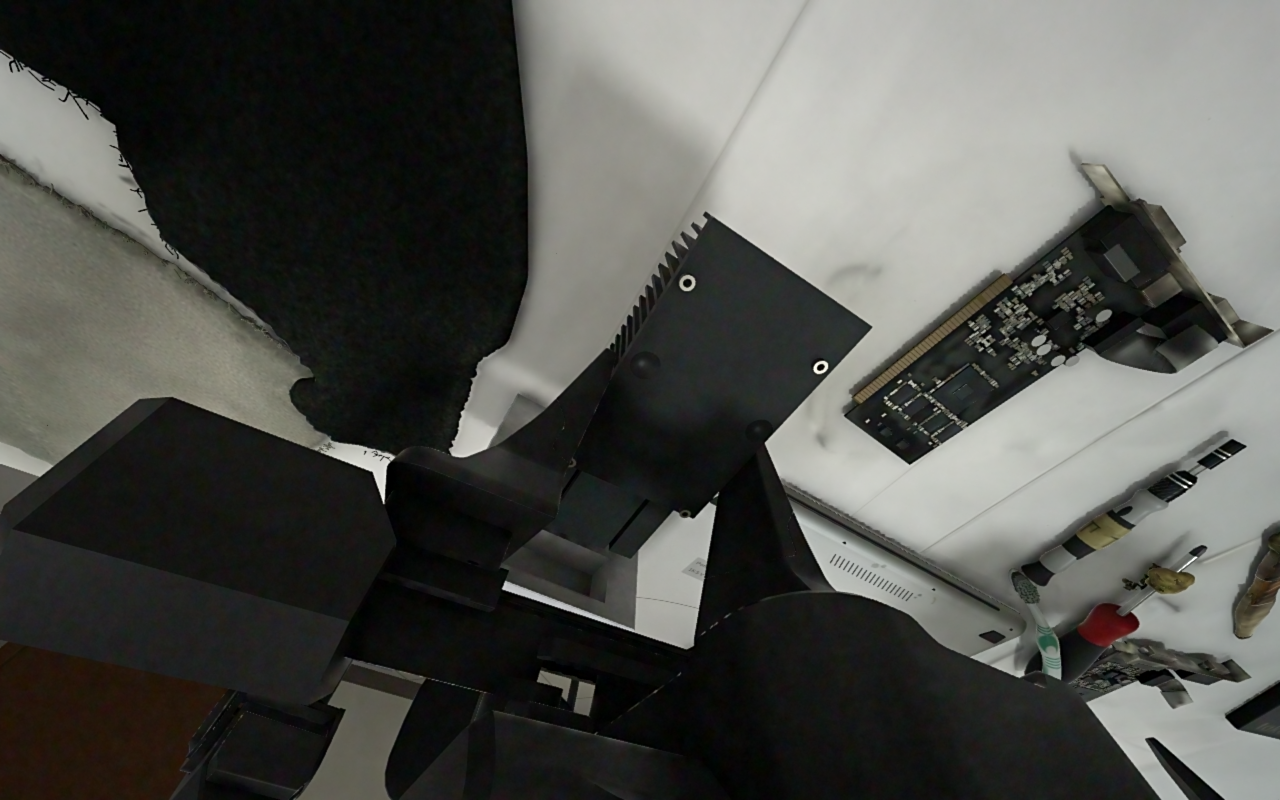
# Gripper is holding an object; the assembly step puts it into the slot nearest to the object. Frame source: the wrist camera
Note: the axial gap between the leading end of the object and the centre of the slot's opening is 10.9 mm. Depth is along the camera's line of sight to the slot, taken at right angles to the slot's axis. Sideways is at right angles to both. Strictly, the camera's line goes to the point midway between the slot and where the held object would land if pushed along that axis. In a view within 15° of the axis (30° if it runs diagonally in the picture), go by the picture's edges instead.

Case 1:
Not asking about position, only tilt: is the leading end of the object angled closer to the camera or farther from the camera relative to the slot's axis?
closer

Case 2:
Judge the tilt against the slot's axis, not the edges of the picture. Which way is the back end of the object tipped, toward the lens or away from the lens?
Away from the lens

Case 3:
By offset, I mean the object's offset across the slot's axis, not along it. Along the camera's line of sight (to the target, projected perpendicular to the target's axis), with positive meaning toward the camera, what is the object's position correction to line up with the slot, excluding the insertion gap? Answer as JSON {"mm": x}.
{"mm": 15.9}

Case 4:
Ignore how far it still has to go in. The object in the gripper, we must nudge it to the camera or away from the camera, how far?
To the camera, 15.9 mm.

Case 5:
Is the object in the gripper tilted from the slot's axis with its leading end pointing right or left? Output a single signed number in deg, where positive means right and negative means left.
3

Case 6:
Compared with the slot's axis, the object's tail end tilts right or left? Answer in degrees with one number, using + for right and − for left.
-3

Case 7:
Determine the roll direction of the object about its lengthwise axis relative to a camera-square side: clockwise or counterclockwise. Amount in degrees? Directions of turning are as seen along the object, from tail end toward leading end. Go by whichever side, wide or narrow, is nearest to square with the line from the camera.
21 degrees counterclockwise
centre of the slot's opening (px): (550, 556)
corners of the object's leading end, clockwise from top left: (527, 483), (631, 525), (630, 558), (516, 515)
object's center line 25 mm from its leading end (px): (604, 486)
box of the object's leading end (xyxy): [516, 483, 631, 558]
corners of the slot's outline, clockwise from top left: (497, 510), (609, 558), (604, 603), (478, 554)
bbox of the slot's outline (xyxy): [478, 510, 609, 603]
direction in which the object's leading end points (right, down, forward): [-0.51, 0.74, 0.44]
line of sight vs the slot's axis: 38 degrees
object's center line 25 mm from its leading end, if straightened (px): (605, 489)
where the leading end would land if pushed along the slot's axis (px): (567, 533)
